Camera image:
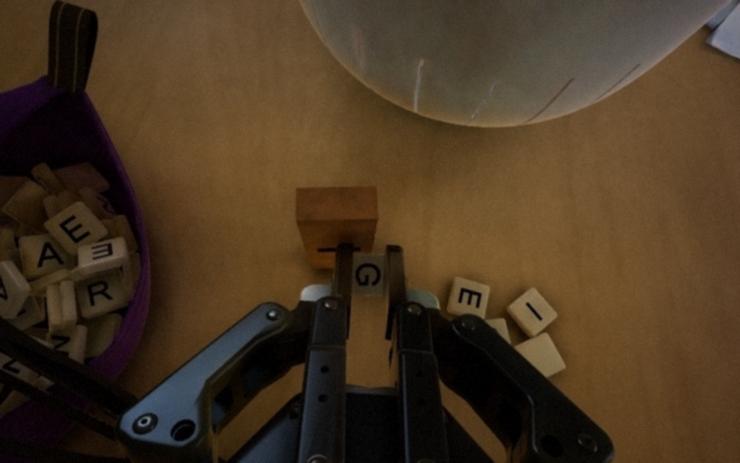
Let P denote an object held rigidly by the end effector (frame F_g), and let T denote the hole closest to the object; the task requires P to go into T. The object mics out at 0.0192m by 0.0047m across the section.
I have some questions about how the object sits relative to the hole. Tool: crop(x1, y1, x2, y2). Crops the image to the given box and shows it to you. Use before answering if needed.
crop(260, 150, 470, 360)
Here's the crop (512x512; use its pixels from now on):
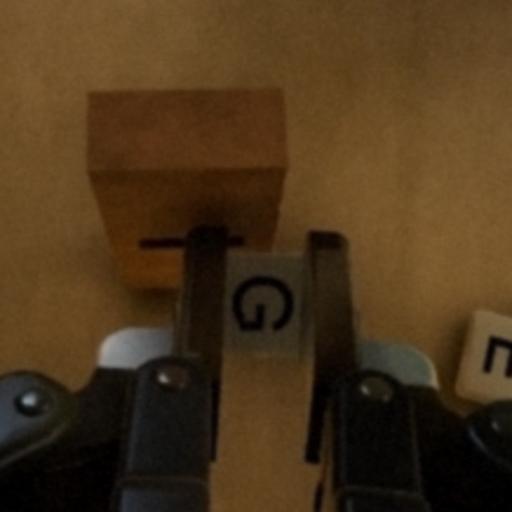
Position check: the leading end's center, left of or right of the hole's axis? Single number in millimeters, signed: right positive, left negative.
14.1
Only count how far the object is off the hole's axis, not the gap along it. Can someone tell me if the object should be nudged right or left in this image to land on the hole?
It should be nudged left.
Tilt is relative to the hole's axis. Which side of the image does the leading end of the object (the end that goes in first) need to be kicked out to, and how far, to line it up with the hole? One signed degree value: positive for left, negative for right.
4°
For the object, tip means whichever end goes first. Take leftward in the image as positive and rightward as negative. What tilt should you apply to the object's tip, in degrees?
4°
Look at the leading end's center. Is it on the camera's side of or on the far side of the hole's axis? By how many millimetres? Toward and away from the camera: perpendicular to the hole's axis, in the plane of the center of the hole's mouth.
camera's side, 1.8 mm
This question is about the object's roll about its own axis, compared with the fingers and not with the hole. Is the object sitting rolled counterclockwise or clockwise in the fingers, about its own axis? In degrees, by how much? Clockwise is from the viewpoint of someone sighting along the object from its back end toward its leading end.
counterclockwise, 9°
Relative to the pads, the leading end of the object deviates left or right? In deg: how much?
left, 2°
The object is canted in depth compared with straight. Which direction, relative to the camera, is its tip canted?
Toward the camera
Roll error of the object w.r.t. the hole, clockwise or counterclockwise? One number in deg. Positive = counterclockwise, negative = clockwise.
9
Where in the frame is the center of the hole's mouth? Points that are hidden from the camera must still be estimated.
(191, 243)
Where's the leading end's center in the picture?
(265, 252)
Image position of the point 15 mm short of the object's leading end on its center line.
(263, 332)
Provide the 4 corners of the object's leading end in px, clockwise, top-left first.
(214, 250), (315, 253), (316, 254), (217, 252)
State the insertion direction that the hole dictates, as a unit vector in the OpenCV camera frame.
[-0.04, -0.94, 0.35]
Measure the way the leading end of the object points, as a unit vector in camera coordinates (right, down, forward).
[0.03, -0.99, 0.10]
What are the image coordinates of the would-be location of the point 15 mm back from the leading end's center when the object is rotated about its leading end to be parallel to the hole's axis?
(269, 330)
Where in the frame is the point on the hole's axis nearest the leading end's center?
(192, 257)
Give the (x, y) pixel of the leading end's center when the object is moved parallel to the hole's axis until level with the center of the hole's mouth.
(264, 237)
